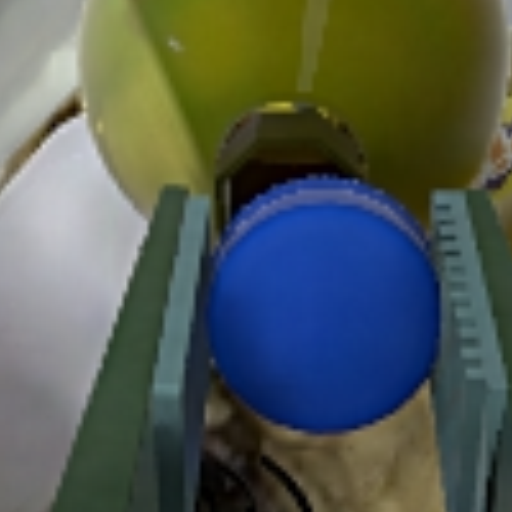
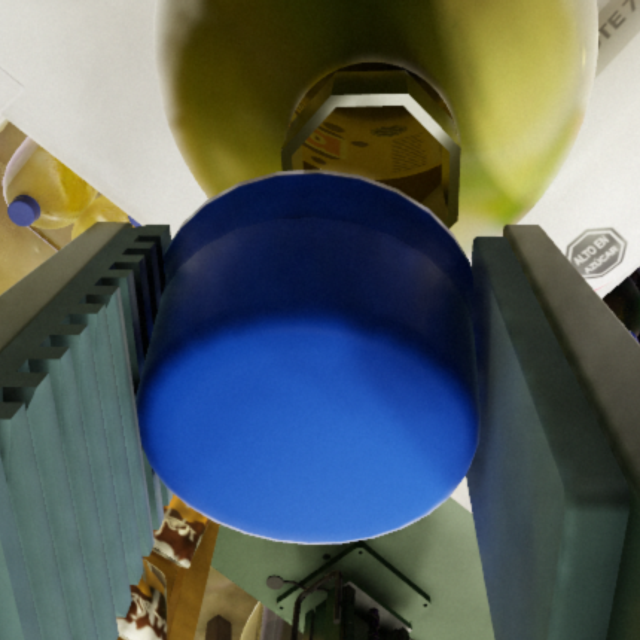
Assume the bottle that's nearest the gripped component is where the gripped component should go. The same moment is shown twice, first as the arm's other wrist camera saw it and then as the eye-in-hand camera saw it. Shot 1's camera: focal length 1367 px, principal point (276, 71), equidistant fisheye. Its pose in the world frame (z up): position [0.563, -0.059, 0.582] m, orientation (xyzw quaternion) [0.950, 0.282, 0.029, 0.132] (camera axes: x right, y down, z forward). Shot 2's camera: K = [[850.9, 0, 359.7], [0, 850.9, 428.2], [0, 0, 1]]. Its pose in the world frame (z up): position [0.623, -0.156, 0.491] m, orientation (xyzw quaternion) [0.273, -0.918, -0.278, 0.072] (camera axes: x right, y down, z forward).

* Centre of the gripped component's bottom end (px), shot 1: (323, 293)
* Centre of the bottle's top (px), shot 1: (290, 207)
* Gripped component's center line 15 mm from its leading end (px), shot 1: (325, 317)
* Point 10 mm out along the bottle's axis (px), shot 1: (290, 231)
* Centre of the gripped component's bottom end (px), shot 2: (318, 313)
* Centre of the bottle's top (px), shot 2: (369, 187)
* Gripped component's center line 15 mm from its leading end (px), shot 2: (309, 421)
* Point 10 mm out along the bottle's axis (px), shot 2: (368, 212)
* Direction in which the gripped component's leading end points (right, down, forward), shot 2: [0.02, -0.73, 0.69]
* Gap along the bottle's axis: 35.7 mm
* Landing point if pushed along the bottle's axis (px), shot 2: (334, 197)
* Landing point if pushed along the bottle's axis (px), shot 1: (320, 199)

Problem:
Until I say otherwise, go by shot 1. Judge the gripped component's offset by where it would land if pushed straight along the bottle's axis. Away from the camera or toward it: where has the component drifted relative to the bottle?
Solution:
Toward it

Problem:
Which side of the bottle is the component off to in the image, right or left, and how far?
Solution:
Right, 4.7 mm

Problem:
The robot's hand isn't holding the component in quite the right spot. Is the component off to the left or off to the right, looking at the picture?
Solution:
It's off to the right.

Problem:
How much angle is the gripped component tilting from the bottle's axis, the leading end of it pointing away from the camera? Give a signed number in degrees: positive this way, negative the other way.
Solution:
13

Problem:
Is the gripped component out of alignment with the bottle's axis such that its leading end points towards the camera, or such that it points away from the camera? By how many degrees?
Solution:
Away, 13°
